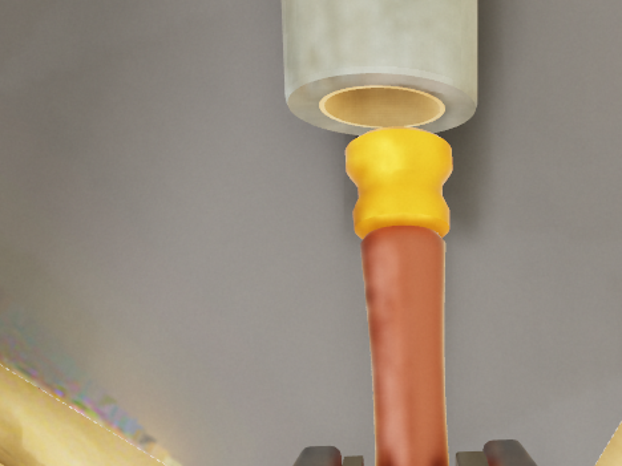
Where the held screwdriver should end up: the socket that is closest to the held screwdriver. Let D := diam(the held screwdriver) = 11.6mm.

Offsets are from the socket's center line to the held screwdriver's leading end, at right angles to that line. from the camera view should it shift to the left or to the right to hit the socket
to the left

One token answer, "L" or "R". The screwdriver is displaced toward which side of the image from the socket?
R

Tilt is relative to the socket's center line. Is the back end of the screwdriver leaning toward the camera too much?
Yes

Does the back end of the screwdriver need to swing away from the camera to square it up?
Yes

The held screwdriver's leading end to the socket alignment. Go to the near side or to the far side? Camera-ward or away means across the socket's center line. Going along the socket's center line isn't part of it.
Far side
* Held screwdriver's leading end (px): [398, 147]
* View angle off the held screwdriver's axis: 67°
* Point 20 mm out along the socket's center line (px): [386, 287]
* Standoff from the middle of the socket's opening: 6.4 mm
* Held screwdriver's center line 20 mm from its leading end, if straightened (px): [401, 337]
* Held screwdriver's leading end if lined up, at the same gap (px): [383, 167]
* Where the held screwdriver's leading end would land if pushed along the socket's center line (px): [397, 83]
